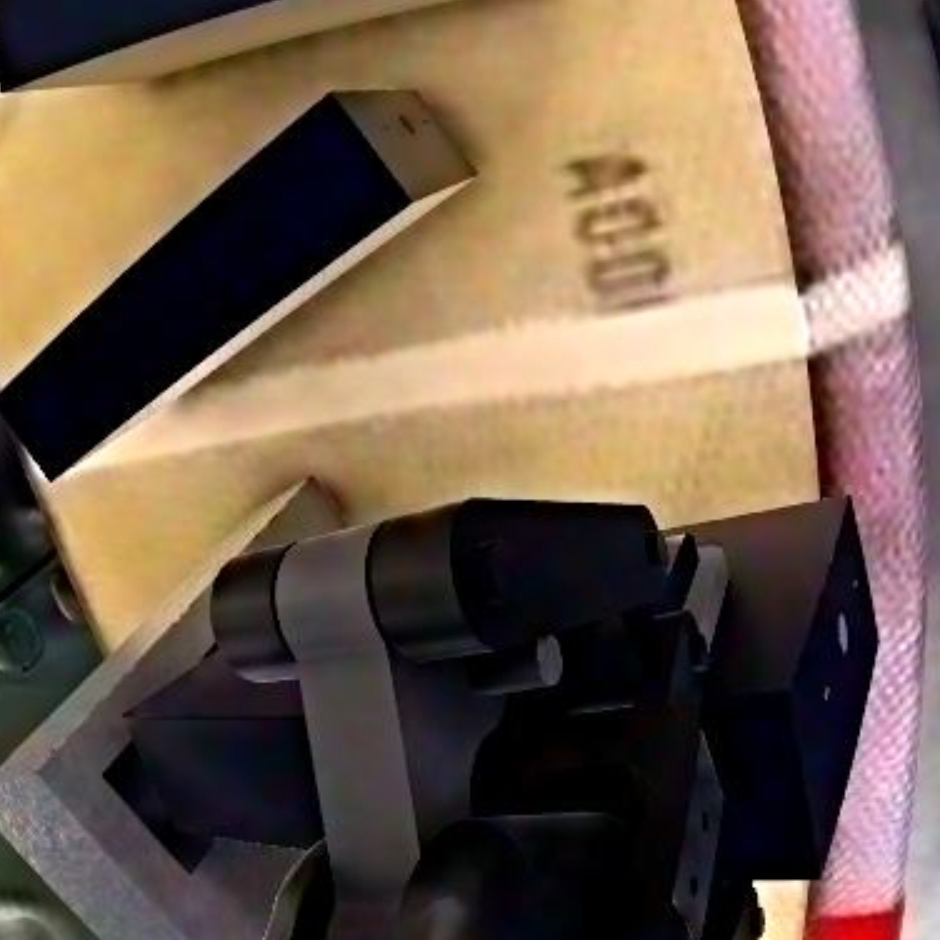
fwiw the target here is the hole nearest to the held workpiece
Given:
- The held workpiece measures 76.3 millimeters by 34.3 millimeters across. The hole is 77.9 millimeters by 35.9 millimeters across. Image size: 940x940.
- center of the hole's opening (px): (216, 735)
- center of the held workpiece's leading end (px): (248, 701)
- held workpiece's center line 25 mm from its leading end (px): (314, 699)
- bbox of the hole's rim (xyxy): [101, 614, 307, 876]
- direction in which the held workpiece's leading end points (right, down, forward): [-0.71, 0.19, 0.68]
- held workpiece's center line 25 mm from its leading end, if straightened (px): (314, 672)
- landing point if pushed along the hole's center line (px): (212, 716)

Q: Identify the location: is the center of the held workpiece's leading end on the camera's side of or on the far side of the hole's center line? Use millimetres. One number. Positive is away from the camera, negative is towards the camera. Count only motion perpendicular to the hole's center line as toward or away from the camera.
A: 1.4

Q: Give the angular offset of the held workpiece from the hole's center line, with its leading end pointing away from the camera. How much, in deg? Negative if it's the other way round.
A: 8

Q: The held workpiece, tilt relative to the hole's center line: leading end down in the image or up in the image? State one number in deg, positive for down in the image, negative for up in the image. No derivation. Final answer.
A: -15

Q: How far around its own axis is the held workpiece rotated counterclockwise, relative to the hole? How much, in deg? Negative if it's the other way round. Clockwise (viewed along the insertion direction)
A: -9

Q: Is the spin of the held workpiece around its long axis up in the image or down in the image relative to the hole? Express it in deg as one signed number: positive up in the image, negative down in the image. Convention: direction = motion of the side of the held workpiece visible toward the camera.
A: 9
